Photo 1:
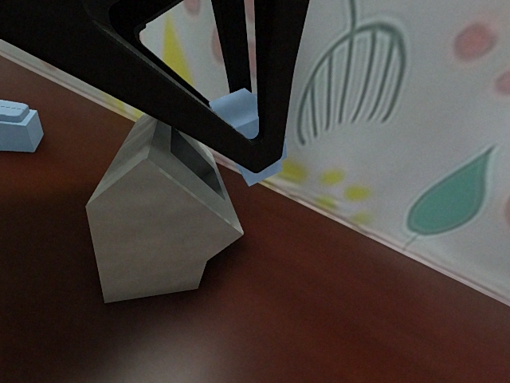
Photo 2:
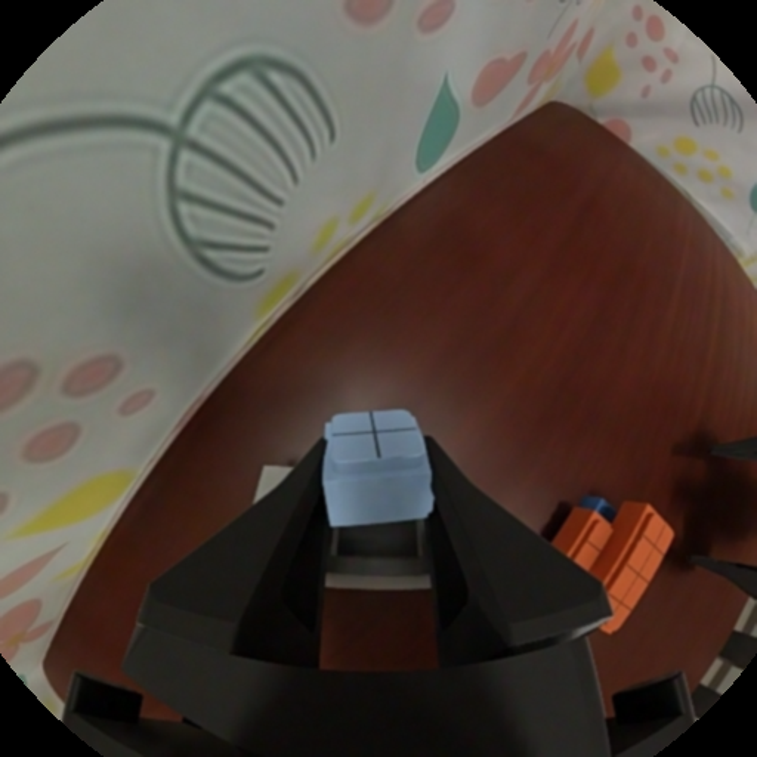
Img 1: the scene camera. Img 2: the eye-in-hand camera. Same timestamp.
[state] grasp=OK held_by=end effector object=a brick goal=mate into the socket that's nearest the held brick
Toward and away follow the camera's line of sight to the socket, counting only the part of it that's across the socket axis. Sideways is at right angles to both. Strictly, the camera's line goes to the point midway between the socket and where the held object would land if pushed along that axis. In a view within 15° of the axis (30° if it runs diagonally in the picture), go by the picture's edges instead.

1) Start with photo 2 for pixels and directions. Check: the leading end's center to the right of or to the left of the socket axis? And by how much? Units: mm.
0.2 mm left
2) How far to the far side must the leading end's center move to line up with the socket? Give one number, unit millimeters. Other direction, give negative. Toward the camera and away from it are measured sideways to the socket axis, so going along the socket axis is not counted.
-2.9
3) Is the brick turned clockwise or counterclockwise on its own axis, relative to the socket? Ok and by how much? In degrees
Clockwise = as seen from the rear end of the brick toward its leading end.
8° counterclockwise
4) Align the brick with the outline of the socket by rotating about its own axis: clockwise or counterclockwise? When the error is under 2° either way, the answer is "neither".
Clockwise
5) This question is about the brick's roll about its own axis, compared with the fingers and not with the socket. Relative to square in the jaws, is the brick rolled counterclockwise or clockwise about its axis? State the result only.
Counterclockwise
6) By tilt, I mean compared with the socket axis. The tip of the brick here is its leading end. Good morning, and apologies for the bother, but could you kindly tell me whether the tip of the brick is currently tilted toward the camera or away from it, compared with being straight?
Toward
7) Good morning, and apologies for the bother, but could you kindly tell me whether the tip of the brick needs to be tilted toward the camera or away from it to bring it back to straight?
Away
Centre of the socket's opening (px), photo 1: (198, 162)
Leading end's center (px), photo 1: (228, 145)
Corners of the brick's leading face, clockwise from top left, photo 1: (208, 102), (227, 130), (249, 187), (229, 154)
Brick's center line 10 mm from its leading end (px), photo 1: (247, 137)
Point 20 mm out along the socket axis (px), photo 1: (231, 137)
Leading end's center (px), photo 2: (376, 489)
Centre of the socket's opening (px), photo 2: (377, 517)
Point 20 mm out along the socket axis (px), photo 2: (376, 491)
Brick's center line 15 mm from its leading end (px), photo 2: (375, 455)
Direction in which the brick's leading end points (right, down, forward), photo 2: [0.02, 0.91, 0.40]
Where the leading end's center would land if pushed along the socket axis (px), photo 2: (376, 511)
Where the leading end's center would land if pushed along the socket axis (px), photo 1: (202, 166)
